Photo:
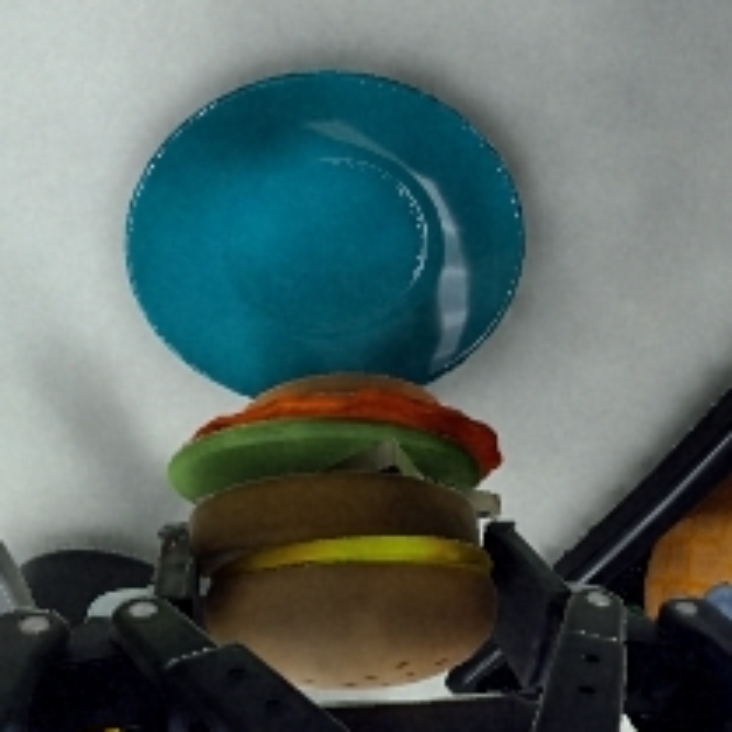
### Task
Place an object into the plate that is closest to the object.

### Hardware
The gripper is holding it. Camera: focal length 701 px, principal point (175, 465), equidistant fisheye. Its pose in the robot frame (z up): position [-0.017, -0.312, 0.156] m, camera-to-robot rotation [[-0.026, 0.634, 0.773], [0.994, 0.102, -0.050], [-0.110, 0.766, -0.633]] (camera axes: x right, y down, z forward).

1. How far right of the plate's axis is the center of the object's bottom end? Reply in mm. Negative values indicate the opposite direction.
+0.6
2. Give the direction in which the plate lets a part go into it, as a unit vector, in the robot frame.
[0.00, 0.00, -1.00]
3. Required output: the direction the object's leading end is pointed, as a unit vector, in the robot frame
[-0.34, -0.08, -0.94]
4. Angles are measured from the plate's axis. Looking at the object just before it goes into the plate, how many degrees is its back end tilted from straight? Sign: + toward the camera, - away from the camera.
-20°
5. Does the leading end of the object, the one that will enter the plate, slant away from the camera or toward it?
toward
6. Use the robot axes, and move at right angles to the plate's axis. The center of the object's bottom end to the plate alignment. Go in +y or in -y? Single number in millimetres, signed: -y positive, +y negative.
+7.8
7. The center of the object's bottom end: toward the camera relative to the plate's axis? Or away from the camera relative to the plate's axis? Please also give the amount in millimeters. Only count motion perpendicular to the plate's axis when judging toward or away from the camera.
29.5 mm away
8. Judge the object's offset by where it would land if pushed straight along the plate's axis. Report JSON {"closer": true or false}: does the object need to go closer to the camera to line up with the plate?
{"closer": true}
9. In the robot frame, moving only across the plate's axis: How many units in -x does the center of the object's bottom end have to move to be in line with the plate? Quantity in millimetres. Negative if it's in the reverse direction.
+28.5
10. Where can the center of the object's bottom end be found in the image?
(341, 414)
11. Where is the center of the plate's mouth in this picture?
(326, 267)
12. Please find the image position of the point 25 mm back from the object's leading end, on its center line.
(345, 511)
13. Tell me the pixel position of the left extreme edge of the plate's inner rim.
(139, 286)
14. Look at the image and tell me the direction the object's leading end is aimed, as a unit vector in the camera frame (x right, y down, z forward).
[0.03, -0.94, 0.34]
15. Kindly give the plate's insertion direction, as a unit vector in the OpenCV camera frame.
[0.11, -0.77, 0.63]
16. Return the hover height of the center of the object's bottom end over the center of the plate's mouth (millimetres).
21.7
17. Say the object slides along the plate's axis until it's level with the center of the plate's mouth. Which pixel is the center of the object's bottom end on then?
(336, 357)
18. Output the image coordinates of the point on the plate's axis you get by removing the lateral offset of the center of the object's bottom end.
(331, 322)
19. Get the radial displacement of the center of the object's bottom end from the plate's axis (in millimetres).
29.5
